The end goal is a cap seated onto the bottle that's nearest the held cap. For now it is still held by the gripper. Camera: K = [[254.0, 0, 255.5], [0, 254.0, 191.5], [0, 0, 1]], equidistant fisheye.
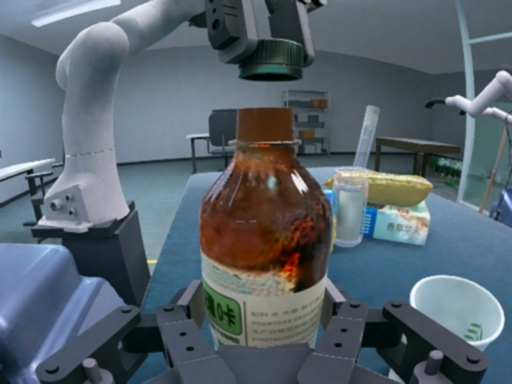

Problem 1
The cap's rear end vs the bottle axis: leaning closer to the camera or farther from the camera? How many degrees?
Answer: Closer, 2°

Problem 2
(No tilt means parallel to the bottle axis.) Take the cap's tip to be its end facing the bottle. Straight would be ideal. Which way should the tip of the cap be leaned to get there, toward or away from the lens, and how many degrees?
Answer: Toward the lens, 2°

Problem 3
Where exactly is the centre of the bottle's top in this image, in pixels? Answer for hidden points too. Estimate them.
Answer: (265, 109)

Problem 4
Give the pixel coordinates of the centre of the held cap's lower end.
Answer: (270, 77)

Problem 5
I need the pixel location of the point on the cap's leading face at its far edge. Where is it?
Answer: (270, 81)

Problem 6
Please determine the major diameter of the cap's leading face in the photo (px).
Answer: 65 px

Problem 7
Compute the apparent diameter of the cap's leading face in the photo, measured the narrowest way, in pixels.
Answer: 9 px

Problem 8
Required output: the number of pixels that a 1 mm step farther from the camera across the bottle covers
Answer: 0.1

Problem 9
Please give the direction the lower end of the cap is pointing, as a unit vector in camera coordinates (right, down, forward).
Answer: [0.00, 0.95, 0.30]

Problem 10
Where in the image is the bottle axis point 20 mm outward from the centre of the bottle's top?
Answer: (264, 65)

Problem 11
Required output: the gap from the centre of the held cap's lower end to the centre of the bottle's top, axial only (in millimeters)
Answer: 15.8 mm

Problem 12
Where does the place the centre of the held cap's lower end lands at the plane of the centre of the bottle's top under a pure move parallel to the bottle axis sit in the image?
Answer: (270, 109)
